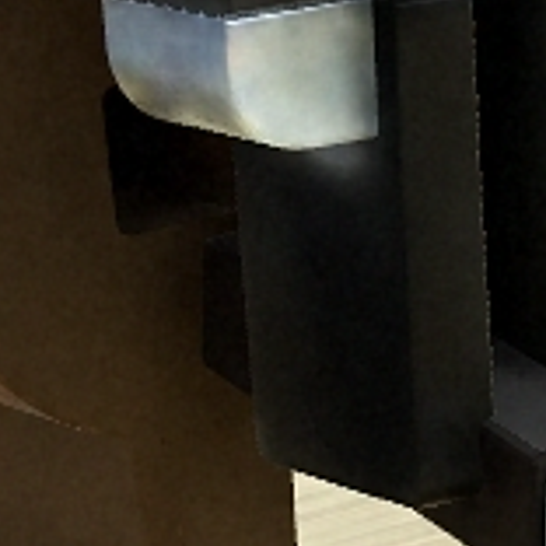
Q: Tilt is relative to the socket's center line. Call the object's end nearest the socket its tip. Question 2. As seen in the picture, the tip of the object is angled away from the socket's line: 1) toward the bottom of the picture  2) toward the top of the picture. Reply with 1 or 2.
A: 2
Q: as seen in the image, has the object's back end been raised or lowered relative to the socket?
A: it's been lowered.
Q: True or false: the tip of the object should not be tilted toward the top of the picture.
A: True
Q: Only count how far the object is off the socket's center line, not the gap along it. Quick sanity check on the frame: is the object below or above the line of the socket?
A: Below
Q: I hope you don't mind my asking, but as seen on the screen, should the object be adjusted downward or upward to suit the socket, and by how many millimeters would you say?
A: Upward, 9 mm
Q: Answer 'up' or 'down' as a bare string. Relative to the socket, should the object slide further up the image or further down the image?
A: up
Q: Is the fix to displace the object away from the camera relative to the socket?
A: No
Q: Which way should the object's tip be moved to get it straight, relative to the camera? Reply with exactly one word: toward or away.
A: away
